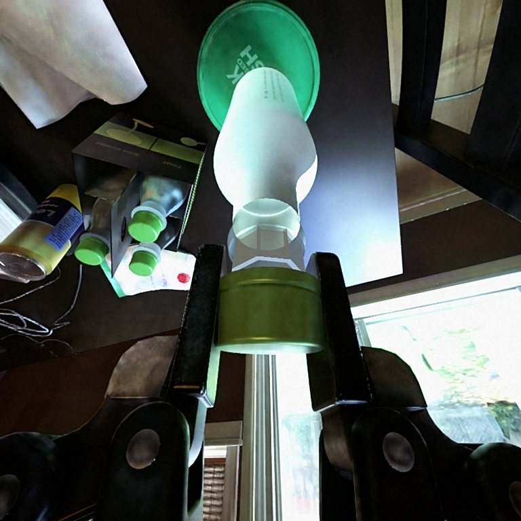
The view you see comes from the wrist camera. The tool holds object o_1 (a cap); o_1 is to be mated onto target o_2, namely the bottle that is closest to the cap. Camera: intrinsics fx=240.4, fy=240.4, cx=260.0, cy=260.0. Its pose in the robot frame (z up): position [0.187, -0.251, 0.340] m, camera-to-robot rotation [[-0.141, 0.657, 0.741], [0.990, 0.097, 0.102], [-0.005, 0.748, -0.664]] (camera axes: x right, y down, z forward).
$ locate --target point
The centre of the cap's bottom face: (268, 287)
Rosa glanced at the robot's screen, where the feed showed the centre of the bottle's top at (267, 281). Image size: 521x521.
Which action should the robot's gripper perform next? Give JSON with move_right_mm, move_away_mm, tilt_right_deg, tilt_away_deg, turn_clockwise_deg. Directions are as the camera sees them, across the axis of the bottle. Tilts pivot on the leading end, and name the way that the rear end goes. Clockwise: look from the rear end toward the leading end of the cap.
{"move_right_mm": -0.3, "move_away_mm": 2.8, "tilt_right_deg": 1, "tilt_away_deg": -16, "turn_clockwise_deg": 0}

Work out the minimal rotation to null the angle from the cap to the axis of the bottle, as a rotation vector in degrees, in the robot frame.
[1, -16, 0]

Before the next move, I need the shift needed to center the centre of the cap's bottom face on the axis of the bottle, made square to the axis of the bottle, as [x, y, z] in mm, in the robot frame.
[2.9, 0.2, 0.0]

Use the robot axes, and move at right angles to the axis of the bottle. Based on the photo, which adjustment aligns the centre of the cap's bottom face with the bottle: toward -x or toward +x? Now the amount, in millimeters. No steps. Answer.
2.9 mm +x

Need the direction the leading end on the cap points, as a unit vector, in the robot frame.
[-0.28, -0.02, -0.96]

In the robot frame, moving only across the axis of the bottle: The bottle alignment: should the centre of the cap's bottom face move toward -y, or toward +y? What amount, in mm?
0.2 mm +y

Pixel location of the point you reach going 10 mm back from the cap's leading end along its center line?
(268, 324)

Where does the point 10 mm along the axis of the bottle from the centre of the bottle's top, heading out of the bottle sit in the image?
(267, 312)

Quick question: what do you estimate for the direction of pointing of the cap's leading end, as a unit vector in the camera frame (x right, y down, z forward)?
[0.02, -0.90, 0.43]

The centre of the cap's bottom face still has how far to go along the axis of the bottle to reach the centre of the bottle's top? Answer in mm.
3.9 mm

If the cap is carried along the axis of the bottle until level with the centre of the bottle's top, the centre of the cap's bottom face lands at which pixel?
(268, 275)

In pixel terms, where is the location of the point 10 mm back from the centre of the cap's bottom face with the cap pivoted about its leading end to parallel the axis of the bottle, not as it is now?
(269, 320)

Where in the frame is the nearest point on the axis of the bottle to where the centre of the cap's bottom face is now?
(267, 293)
